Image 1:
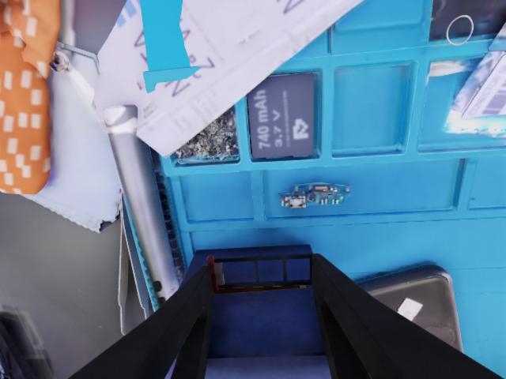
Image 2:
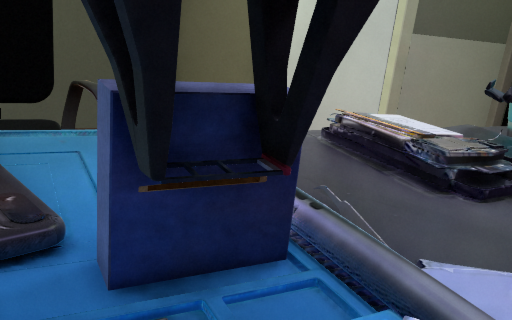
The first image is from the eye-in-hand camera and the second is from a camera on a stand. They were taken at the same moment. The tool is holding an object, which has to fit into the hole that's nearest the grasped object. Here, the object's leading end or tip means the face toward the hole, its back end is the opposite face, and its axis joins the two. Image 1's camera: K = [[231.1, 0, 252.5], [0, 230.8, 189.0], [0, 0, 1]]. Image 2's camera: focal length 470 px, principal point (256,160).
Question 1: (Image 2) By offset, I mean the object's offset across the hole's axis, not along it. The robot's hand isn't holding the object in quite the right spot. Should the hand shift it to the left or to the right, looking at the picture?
It should shift it to the right.
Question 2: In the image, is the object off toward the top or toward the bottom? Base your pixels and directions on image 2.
Top
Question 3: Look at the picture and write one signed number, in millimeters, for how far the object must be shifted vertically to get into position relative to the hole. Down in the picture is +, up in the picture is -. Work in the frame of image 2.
+12.2 mm
